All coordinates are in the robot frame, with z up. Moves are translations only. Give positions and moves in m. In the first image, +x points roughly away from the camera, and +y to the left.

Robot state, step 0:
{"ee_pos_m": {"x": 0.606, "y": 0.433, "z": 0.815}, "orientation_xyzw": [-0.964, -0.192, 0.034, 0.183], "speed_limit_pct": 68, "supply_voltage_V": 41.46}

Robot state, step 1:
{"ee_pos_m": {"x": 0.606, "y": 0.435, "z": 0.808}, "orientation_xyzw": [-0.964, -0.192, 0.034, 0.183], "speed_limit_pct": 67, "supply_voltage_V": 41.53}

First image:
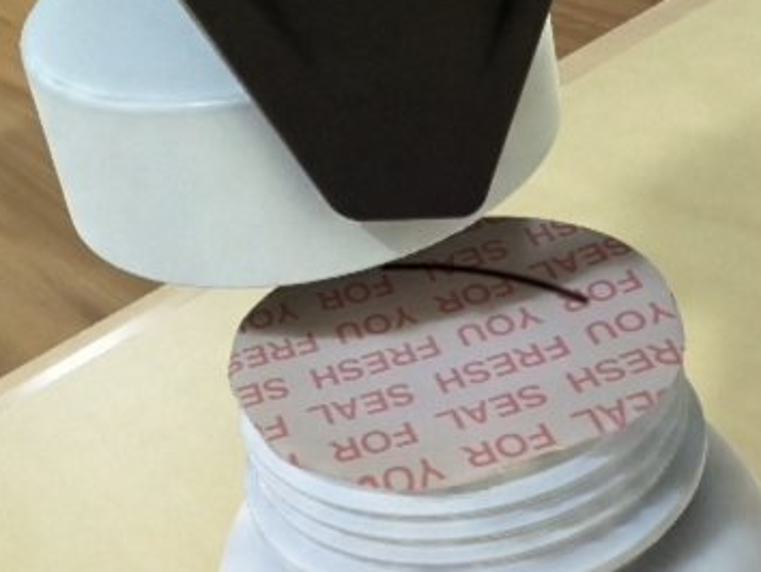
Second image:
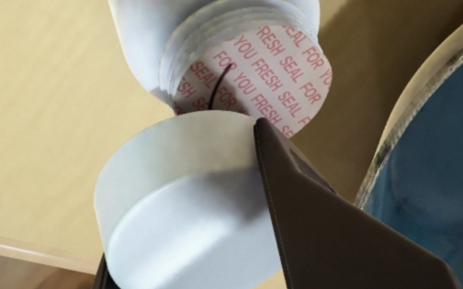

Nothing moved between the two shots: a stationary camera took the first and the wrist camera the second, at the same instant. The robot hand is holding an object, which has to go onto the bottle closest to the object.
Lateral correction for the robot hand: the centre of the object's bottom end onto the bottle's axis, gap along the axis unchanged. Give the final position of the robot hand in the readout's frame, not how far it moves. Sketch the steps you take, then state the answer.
Now at {"x": 0.606, "y": 0.435, "z": 0.808}
Move by {"x": -0.021, "y": -0.009, "z": 0.000}
x: 0.606 - 0.021 = 0.585
y: 0.435 - 0.009 = 0.426
z: 0.808 + 0.000 = 0.808
Answer: {"x": 0.585, "y": 0.426, "z": 0.808}

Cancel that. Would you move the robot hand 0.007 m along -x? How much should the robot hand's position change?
{"x": -0.007, "y": 0.000, "z": 0.000}

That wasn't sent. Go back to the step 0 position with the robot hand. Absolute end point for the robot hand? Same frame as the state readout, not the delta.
{"x": 0.606, "y": 0.433, "z": 0.815}
